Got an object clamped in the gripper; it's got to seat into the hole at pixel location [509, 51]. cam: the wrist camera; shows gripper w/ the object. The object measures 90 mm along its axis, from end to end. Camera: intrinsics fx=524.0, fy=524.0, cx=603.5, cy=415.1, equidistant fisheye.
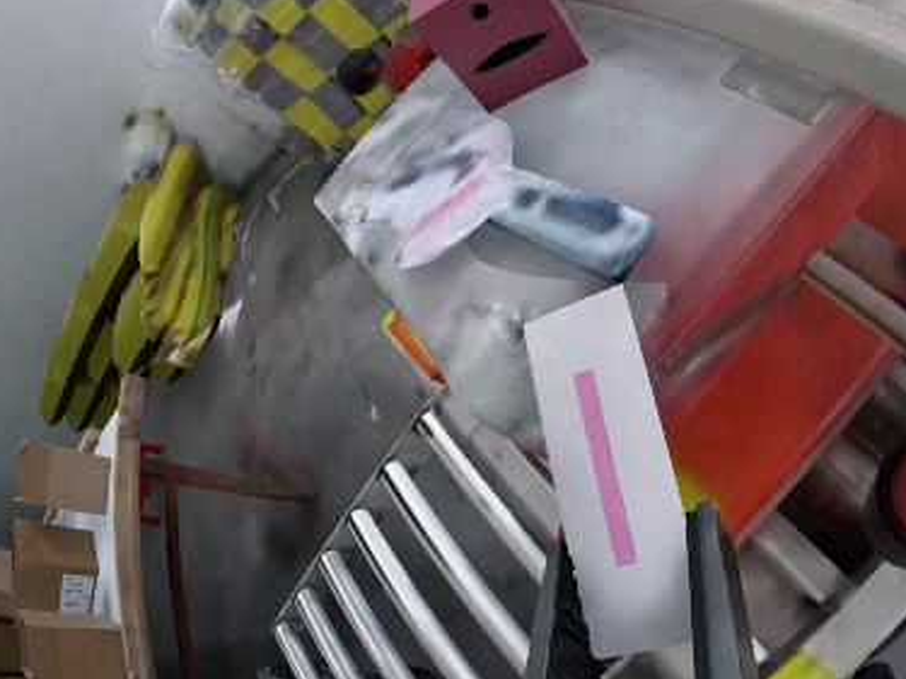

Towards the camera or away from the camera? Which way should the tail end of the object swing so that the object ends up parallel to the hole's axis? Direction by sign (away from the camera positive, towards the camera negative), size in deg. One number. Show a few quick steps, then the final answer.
If it were straight, the object would be seen about 60° from end-on
It's seen about 61° from end-on
Its tail end leans 61 - 60 = 1° away from the camera, so its leading end points towards the camera
Answer: -1
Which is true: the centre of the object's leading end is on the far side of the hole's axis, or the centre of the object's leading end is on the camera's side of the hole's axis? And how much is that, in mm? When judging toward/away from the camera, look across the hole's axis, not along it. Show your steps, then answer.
Leading end at (571, 304), hole at (509, 51)
Gap along the axis ≈ 114.7 mm
Pushed straight in, it lands at (513, 69)
Its miss has a component of 18.5 px away from the camera
Scale that way ≈ 2.01 px/mm
Offset = 18.5 / 2.01 = 9.2 mm
Answer: far side, 9.2 mm
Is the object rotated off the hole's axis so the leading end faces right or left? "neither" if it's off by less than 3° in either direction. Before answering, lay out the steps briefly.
Leading end at (571, 304)
50 mm back along its center line: (613, 486)
If it were straight, that would be at (615, 485)
The difference has a component of 2.6 px left
At about 4.22 px/mm, that's 2.6 / 4.22 = 0.6 mm
Its tail end leans asin(0.6 / 50) = 1° that way, so its leading end points right
Answer: neither
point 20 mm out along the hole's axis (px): (516, 78)
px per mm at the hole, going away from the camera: 2.1
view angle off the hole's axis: 31°
